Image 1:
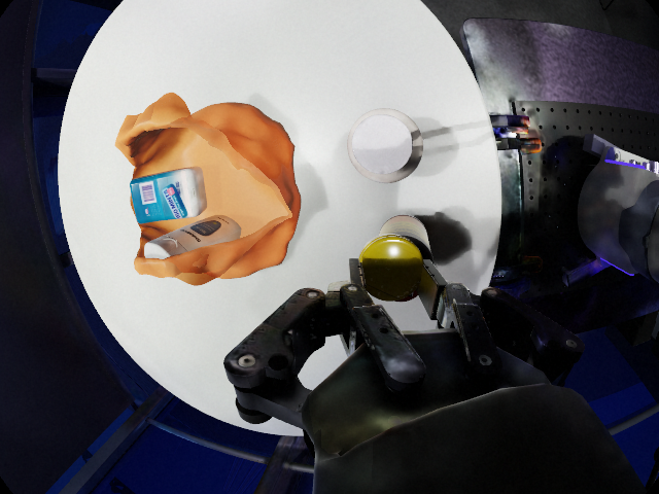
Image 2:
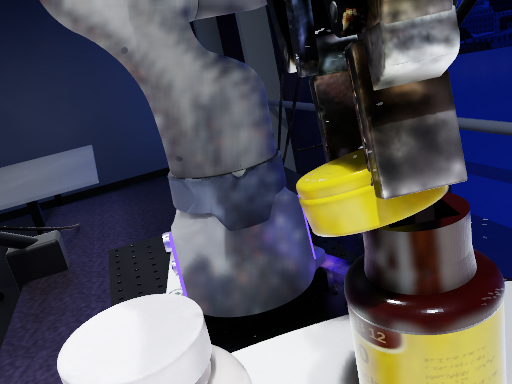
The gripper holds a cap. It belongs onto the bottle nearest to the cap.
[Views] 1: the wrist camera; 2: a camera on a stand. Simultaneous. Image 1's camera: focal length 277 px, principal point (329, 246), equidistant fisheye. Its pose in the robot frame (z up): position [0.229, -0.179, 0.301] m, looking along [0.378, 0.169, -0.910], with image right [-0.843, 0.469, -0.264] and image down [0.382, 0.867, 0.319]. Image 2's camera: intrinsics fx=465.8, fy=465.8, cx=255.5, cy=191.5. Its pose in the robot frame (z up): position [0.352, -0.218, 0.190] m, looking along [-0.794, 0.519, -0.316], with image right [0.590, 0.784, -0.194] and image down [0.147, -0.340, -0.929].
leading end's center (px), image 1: (388, 264)
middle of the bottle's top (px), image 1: (400, 281)
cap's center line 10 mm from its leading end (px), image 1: (391, 268)
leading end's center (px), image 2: (377, 206)
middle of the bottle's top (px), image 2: (412, 208)
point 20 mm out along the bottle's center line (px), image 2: (407, 148)
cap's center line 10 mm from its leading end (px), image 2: (365, 174)
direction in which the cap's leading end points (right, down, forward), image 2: [0.37, 0.92, 0.13]
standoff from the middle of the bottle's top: 7.5 mm
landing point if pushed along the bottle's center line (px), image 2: (380, 230)
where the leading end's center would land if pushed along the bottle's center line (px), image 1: (389, 260)

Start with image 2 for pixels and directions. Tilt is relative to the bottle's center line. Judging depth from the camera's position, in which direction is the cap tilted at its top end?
Away from the camera's position

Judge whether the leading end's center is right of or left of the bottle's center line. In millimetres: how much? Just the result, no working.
left, 10.2 mm

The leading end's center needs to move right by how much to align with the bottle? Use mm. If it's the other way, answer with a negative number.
+10.2

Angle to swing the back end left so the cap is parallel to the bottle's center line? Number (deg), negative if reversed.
-12.9

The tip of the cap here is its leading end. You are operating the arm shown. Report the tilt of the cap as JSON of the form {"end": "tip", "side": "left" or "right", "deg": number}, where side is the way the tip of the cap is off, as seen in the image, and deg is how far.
{"end": "tip", "side": "right", "deg": 12.9}

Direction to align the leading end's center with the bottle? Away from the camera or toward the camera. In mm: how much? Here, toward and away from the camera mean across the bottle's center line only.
away, 13.6 mm

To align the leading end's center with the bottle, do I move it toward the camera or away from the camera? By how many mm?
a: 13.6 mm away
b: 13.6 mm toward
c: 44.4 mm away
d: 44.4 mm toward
a

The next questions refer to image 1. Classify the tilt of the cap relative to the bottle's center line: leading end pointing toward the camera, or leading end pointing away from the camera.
away
